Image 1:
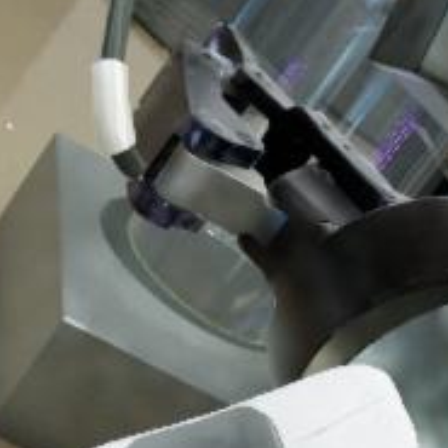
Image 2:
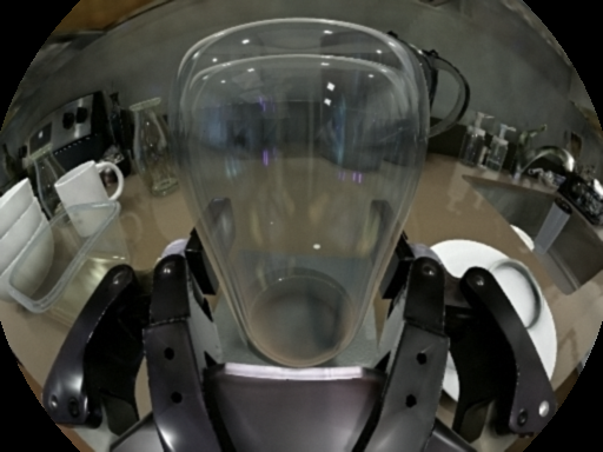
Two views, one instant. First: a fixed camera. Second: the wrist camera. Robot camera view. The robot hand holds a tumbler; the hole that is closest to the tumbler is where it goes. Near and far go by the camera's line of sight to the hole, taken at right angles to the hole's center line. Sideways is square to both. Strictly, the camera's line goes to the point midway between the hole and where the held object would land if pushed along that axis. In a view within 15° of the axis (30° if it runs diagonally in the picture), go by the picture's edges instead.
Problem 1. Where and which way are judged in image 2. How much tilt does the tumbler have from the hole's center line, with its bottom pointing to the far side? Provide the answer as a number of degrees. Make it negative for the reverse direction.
0
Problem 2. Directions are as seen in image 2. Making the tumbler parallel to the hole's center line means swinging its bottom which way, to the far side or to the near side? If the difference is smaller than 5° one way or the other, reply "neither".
neither
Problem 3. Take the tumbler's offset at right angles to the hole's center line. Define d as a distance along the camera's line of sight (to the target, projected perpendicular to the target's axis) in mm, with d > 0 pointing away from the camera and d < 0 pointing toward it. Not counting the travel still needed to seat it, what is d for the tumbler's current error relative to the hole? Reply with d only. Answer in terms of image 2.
-4.6
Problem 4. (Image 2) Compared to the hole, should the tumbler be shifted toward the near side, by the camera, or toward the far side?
Toward the far side, 4.6 mm.
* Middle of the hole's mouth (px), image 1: (198,272)
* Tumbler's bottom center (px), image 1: (213,278)
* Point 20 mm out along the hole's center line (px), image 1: (234,223)
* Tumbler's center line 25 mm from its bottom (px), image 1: (258,216)
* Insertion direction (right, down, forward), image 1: [-0.51, 0.76, 0.40]
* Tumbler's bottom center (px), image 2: (300,316)
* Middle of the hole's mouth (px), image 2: (295,311)
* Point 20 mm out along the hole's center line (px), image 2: (295,293)
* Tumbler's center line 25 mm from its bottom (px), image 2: (300,293)
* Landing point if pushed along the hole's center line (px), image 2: (300,318)
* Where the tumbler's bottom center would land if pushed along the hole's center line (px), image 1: (208,284)
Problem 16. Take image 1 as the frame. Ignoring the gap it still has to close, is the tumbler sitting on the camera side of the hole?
Yes
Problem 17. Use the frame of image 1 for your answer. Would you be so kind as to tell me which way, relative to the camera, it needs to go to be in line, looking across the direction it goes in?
Away from the camera
